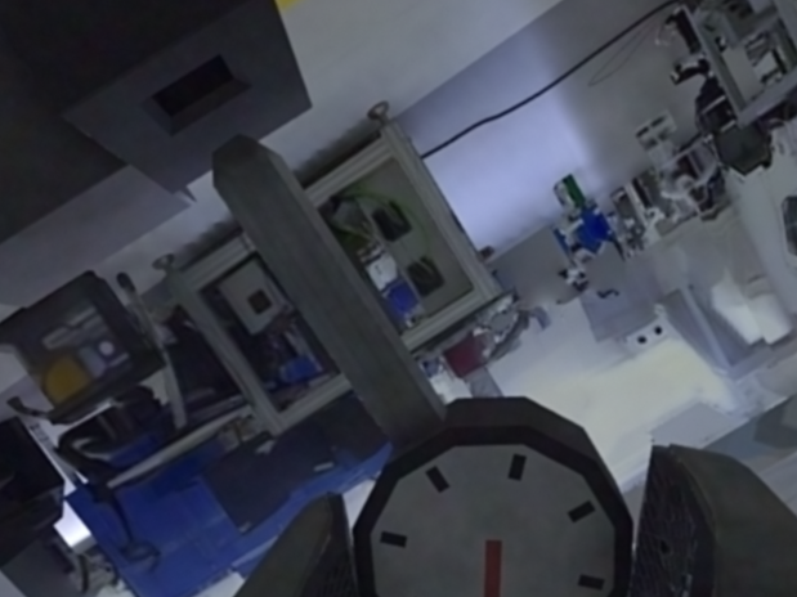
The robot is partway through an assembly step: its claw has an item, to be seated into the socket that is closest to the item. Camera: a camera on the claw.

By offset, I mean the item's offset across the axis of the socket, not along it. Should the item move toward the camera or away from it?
toward
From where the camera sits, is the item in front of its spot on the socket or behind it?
behind
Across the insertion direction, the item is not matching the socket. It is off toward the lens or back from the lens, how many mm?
Back from the lens, 9.1 mm.
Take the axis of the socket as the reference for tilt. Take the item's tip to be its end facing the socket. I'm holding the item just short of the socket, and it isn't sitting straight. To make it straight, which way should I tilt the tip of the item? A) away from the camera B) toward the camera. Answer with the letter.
A
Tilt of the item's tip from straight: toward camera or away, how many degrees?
Toward, 4°
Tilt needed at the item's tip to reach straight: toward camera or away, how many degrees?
Away, 4°
